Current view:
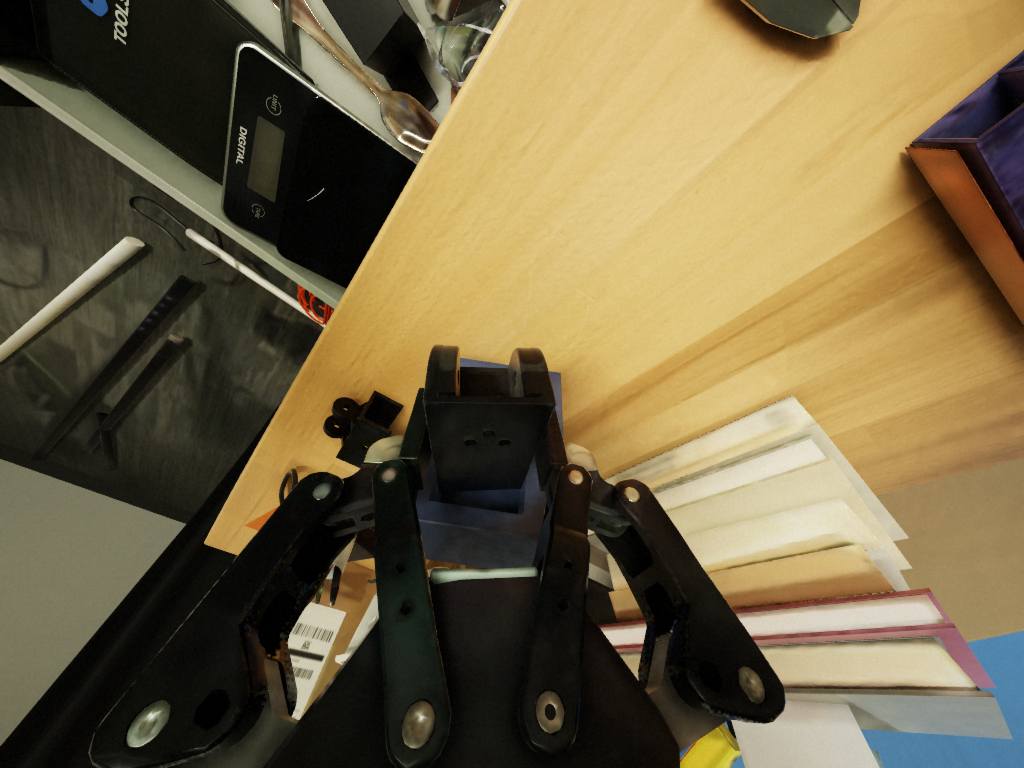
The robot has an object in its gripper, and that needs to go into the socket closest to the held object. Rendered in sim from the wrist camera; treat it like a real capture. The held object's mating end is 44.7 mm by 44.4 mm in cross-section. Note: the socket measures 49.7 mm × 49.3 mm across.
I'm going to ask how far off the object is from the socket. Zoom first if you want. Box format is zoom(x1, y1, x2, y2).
zoom(350, 280, 640, 570)
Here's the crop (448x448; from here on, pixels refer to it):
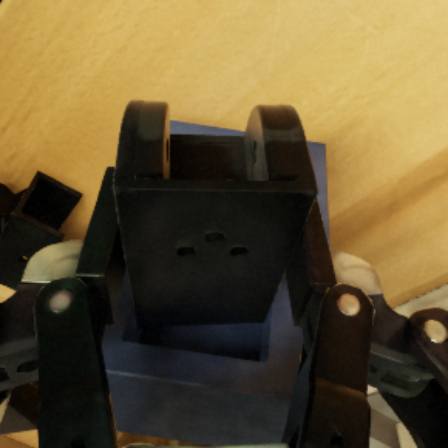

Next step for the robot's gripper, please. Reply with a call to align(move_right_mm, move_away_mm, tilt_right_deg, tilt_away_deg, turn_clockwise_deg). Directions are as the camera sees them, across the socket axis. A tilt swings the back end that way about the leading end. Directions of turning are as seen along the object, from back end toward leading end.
align(2.8, -5.6, -1, 10, 11)

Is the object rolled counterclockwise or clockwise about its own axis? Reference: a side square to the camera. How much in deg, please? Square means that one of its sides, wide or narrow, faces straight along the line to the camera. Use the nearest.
Counterclockwise, 6.2°

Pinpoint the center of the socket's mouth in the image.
x=206, y=289

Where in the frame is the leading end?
x=201, y=267

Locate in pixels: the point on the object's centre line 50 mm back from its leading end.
x=209, y=189

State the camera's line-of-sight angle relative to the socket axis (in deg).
34.3°

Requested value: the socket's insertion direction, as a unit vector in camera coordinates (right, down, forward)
[-0.12, 0.76, 0.64]

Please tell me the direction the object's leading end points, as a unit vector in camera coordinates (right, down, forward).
[-0.13, 0.64, 0.76]

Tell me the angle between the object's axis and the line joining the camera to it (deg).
26.9°

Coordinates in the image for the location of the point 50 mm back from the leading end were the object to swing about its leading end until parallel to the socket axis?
x=209, y=167

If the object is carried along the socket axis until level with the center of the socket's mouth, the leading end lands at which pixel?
x=200, y=276
